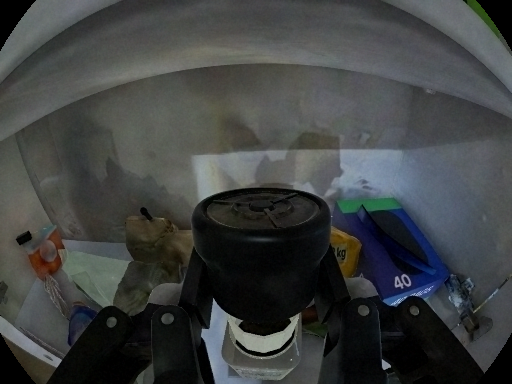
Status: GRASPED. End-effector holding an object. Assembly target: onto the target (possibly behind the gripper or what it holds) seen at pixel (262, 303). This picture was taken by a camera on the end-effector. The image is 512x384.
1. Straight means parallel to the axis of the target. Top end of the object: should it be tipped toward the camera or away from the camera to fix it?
toward
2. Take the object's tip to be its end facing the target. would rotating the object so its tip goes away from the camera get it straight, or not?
yes
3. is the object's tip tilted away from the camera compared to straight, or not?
no
